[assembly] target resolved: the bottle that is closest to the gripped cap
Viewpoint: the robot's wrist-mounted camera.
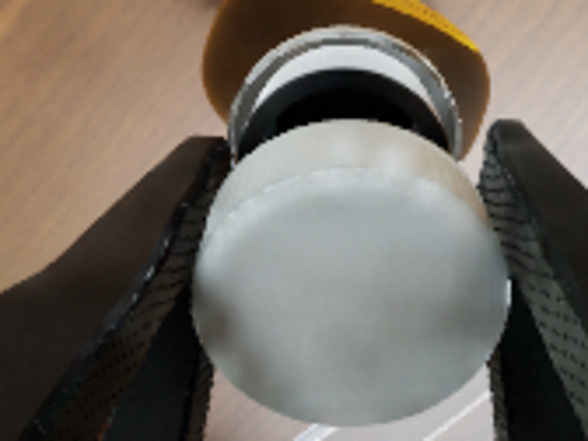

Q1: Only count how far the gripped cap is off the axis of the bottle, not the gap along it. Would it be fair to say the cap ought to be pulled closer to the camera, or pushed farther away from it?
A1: pulled

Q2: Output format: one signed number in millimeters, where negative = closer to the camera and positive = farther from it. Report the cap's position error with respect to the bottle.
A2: 7.2

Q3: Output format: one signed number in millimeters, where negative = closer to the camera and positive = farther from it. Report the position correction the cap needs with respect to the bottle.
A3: -7.2

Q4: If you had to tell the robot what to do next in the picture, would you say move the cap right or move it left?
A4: I'd say move it left.

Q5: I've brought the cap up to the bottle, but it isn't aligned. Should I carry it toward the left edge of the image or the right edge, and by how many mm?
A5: The left edge, 0.7 mm

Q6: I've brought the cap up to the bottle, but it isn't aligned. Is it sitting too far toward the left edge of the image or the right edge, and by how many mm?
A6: The right edge, 0.7 mm

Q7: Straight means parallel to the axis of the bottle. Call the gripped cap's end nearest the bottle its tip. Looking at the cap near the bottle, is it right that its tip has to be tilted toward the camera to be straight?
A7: No
